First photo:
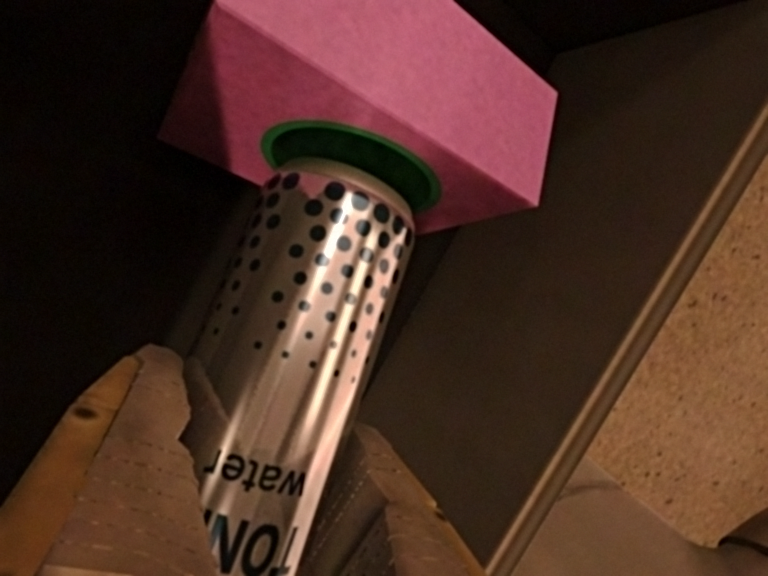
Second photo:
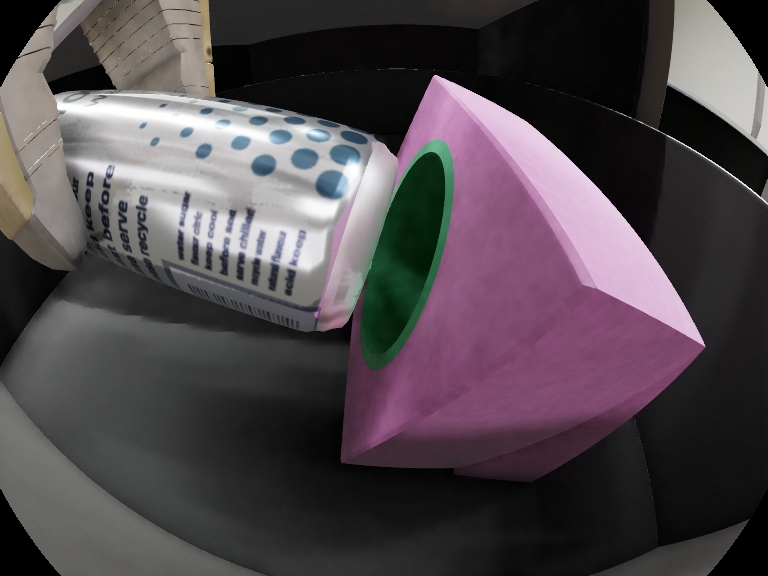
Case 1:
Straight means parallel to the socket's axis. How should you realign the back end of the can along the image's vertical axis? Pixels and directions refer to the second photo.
Tilt it down

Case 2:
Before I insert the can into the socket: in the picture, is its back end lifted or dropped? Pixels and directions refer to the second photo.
Lifted

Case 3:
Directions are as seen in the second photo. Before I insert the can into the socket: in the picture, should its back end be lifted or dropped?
Dropped

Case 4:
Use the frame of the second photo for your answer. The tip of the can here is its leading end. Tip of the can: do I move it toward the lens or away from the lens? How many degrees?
Away from the lens, 5°

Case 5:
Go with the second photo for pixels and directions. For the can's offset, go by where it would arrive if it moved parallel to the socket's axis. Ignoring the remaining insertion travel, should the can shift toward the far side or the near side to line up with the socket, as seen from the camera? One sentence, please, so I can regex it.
It should shift toward the far side.
